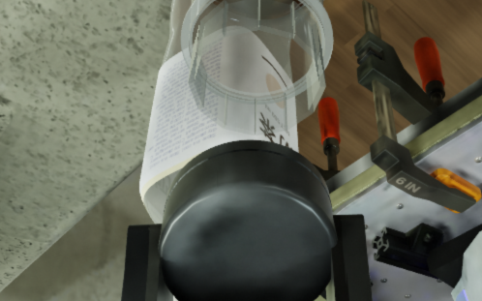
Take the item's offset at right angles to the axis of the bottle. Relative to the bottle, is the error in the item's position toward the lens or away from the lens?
Away from the lens
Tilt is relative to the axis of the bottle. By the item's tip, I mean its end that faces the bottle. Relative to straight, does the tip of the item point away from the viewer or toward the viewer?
away
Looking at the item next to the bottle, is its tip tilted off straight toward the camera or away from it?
Its tip is tilted off away from the camera.
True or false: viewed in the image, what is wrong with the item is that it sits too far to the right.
False
